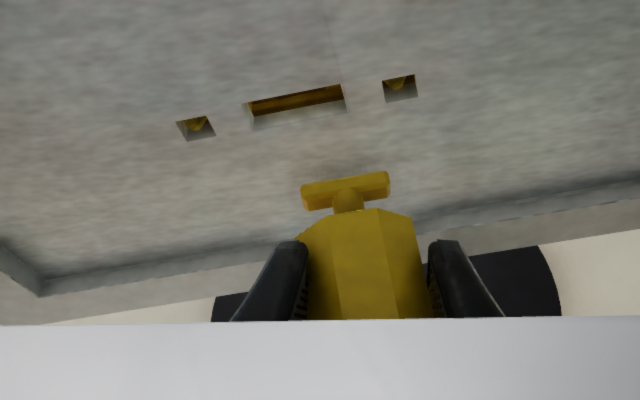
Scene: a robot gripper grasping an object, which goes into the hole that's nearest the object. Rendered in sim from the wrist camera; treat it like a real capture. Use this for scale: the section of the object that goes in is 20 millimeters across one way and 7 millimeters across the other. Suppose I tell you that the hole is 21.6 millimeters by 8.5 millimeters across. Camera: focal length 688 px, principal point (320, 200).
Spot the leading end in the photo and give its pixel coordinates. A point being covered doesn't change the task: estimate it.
(344, 182)
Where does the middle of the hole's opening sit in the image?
(295, 109)
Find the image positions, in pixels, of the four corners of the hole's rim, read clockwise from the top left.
(242, 105), (340, 86), (347, 113), (254, 131)
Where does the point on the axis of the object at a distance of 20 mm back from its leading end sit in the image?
(358, 263)
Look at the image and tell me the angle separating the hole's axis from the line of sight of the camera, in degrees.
47.8
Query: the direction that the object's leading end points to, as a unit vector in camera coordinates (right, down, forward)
[-0.14, -0.87, 0.47]
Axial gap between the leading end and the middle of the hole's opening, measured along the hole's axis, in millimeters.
10.7 mm
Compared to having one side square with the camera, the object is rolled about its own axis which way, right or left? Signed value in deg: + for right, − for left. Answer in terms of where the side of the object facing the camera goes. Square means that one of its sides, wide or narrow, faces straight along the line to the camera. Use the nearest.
1.5
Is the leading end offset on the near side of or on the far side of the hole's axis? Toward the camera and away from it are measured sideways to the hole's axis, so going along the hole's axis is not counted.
Far side
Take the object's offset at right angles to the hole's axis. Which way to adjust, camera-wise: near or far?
Near.
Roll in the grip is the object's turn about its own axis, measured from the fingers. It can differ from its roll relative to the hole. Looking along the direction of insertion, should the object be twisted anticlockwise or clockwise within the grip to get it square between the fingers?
clockwise
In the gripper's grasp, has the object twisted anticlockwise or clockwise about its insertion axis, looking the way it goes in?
Anticlockwise
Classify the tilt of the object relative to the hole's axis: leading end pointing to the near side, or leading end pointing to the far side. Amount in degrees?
6.6 deg to the near side
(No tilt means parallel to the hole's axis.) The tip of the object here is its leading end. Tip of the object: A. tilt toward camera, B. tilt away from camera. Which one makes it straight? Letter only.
B
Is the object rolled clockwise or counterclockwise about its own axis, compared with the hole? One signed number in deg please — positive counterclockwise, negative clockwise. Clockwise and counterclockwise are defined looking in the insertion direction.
-6.1
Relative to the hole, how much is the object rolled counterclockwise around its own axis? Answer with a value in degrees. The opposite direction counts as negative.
-6.1
